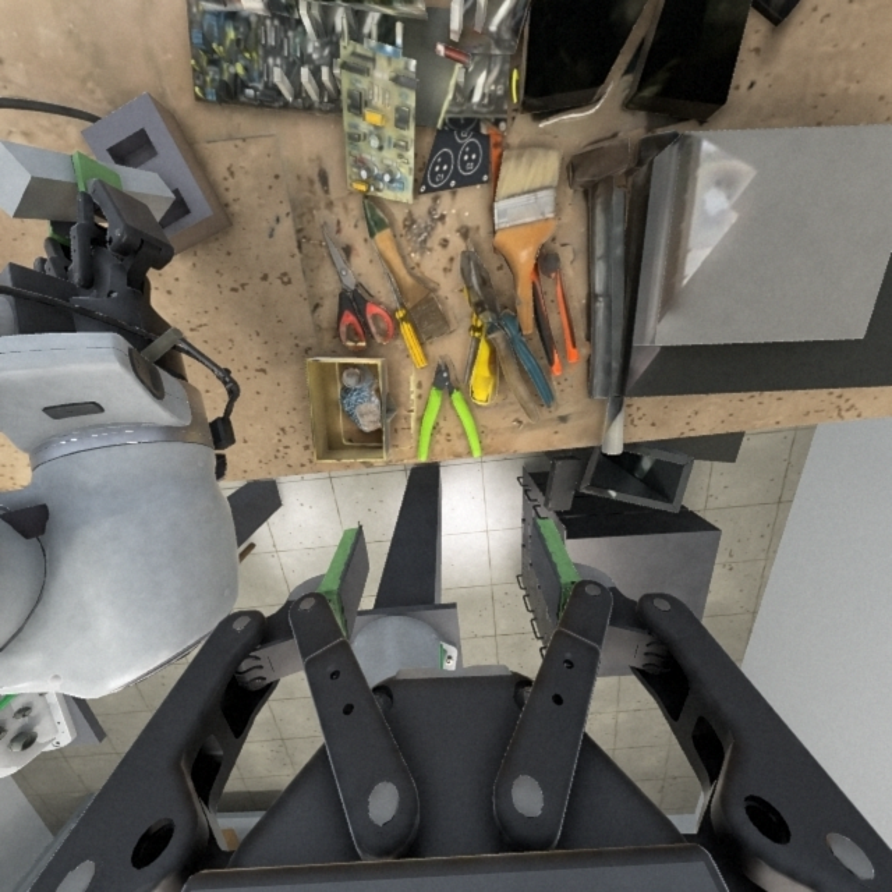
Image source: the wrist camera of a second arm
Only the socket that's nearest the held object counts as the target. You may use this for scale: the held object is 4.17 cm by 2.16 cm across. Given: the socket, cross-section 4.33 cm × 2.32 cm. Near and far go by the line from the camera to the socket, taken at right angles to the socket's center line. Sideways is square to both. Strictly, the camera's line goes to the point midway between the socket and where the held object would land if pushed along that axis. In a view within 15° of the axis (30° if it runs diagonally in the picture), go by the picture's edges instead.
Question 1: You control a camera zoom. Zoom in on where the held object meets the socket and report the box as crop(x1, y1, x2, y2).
crop(0, 10, 270, 280)
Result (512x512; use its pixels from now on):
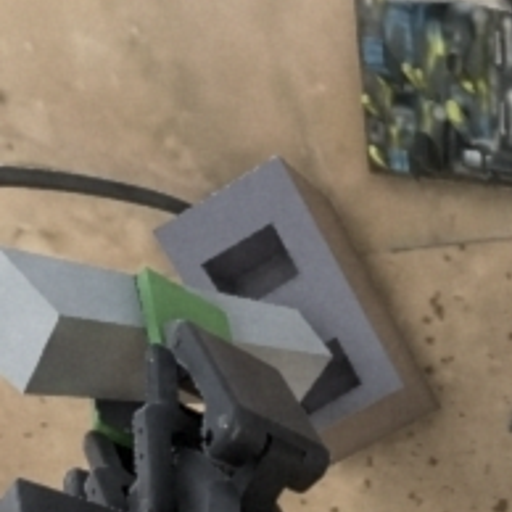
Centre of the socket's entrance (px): (316, 380)
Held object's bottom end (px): (294, 362)
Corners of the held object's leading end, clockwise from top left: (296, 309), (335, 357), (292, 411), (254, 367)
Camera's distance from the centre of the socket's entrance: 47.5 cm
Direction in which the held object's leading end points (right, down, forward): [0.13, -0.53, 0.84]
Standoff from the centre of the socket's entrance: 11.1 mm
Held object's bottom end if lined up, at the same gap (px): (297, 371)
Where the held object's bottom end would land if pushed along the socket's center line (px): (313, 372)
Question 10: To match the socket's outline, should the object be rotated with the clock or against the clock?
with
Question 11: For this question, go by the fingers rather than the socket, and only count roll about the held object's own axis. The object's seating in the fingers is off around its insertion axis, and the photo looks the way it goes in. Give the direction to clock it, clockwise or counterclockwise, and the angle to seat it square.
clockwise, 3°
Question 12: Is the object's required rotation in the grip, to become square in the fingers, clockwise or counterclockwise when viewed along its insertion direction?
Clockwise
